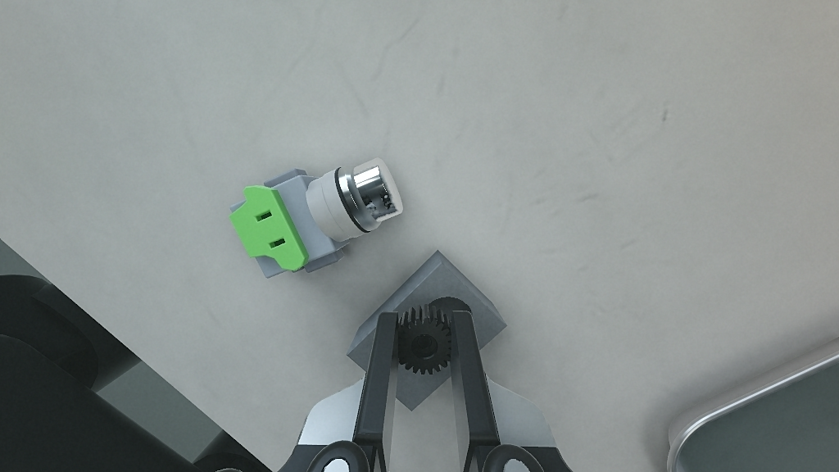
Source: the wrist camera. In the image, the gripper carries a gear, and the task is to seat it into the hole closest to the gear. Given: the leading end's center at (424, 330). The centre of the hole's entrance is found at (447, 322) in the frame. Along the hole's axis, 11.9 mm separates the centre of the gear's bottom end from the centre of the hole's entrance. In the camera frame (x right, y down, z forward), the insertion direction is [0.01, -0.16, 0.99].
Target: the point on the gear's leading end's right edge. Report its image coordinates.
(452, 327)
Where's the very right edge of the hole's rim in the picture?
(474, 319)
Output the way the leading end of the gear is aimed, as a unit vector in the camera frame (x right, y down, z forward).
[0.02, -0.11, 0.99]
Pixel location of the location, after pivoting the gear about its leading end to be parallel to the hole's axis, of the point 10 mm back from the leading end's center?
(424, 345)
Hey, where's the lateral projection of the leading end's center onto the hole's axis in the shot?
(450, 336)
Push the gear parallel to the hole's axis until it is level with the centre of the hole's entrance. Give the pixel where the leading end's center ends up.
(424, 316)
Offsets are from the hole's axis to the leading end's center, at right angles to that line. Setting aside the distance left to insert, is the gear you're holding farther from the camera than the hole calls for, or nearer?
Nearer
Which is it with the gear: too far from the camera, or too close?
Too close to the camera, 3.9 mm.
